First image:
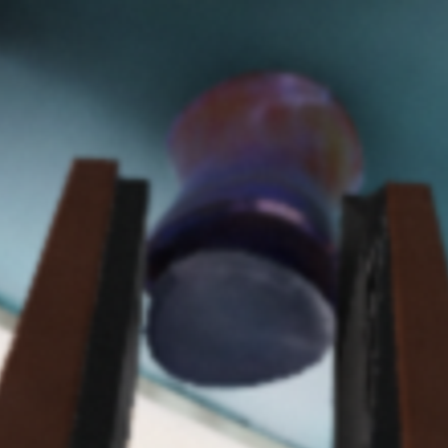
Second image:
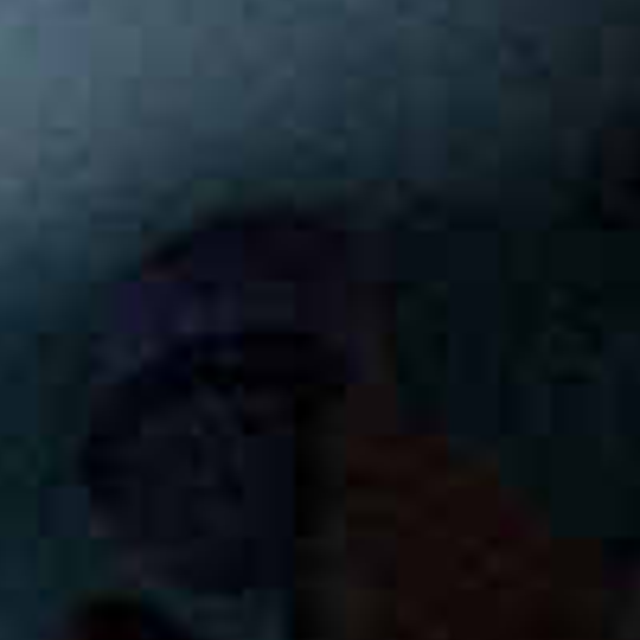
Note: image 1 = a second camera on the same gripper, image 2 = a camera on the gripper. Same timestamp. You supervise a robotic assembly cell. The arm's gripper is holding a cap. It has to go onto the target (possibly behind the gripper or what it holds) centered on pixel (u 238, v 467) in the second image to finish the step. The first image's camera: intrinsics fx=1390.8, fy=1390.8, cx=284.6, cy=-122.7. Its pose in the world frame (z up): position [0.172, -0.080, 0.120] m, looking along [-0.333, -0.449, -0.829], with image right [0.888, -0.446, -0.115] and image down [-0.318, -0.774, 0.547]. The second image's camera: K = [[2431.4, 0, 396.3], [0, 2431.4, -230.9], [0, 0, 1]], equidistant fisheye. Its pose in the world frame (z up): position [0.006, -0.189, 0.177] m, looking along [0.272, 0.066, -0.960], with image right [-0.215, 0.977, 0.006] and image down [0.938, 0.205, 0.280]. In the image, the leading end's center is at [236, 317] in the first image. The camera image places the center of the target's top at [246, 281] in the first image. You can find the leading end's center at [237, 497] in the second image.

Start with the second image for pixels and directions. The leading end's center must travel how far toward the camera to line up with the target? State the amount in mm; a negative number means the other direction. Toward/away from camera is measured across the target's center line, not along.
-0.4
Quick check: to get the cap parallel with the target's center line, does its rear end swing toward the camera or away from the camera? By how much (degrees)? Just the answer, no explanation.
Toward, 6°
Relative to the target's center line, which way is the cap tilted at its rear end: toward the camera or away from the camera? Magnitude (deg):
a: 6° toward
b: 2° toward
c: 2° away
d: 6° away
d
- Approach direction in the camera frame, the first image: [0.11, -0.55, 0.83]
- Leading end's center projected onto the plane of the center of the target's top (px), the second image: [240, 463]
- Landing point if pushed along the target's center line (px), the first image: [242, 282]
